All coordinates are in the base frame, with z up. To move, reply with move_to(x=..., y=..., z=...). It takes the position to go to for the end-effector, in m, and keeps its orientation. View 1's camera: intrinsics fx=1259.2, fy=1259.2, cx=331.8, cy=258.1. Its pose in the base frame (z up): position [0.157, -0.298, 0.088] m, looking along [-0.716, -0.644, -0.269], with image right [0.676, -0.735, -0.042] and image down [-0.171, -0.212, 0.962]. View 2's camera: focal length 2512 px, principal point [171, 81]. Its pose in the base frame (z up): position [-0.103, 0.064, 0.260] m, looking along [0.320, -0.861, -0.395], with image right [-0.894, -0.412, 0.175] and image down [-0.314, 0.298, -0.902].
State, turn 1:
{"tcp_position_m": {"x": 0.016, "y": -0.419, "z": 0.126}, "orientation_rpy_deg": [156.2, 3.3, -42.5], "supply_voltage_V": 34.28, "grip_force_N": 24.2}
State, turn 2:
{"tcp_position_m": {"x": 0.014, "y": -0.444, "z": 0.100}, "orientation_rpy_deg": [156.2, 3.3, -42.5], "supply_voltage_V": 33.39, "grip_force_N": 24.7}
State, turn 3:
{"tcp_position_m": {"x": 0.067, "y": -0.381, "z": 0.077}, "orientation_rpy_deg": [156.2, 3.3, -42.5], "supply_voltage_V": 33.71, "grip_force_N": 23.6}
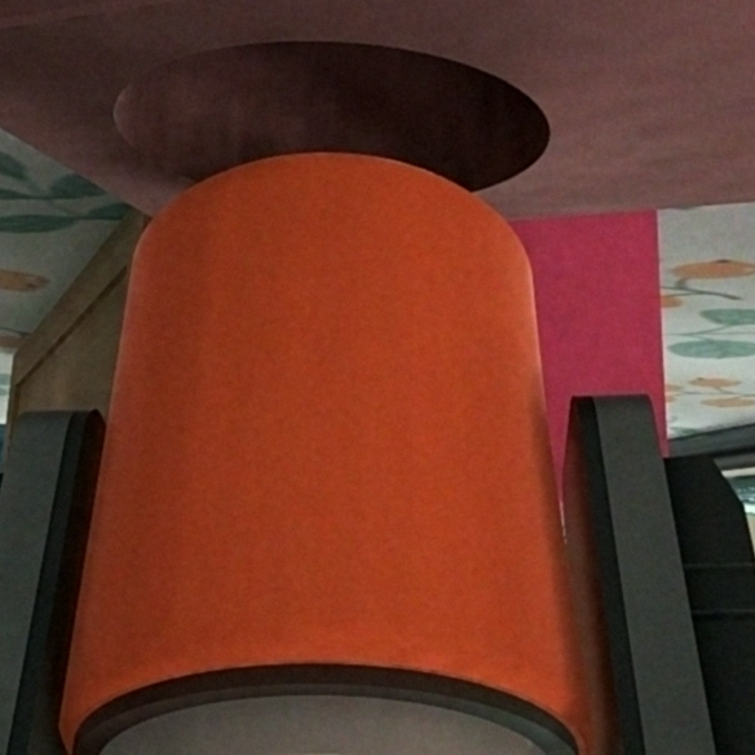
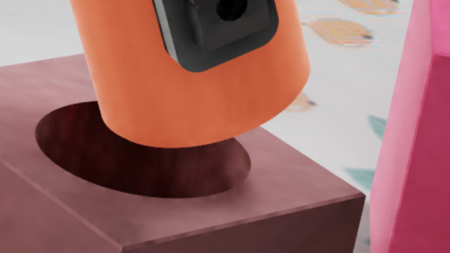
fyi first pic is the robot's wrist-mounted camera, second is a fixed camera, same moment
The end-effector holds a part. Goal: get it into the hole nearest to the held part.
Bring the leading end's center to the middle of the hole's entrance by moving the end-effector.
move_to(x=0.075, y=-0.373, z=0.064)

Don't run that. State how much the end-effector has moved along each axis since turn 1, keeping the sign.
{"x": 0.051, "y": 0.038, "z": -0.049}

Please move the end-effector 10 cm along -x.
move_to(x=-0.033, y=-0.381, z=0.077)
